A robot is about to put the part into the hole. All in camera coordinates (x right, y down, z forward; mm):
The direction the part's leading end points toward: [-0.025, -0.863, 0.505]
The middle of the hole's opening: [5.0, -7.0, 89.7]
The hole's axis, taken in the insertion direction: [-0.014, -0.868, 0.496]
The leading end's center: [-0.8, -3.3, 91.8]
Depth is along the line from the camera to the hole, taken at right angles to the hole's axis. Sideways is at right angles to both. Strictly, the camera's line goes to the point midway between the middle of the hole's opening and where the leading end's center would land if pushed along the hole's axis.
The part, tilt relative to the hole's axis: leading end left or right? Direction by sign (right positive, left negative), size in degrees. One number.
-1

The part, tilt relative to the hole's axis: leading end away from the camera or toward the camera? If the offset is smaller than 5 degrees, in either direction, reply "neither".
neither

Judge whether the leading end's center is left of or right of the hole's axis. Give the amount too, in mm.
left, 5.9 mm

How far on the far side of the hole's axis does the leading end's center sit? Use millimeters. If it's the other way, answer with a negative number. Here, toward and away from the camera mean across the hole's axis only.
+3.5
